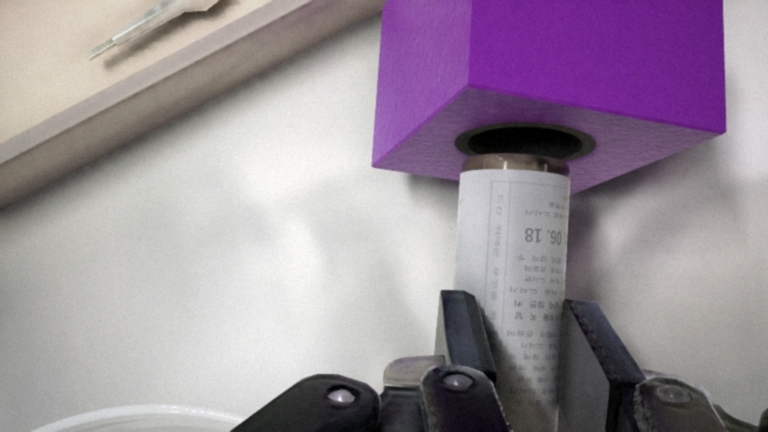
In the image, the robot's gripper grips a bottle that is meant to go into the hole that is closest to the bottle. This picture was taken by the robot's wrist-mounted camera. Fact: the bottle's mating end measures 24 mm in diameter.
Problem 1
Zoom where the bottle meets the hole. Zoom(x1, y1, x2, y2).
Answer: zoom(350, 32, 750, 432)
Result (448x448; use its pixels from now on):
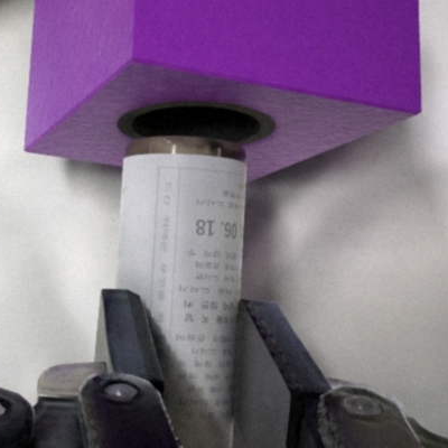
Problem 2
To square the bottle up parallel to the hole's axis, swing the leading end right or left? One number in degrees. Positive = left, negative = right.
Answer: 1
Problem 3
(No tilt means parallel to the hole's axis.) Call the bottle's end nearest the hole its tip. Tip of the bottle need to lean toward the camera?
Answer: No
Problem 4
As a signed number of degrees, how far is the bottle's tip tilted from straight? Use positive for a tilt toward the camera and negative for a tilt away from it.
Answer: +8°
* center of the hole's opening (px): (195, 127)
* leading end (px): (185, 144)
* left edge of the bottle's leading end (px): (125, 141)
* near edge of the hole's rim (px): (196, 105)
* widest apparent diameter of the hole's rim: 129 px
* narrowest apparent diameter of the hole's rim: 39 px
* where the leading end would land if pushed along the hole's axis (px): (186, 126)
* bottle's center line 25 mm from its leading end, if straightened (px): (181, 269)
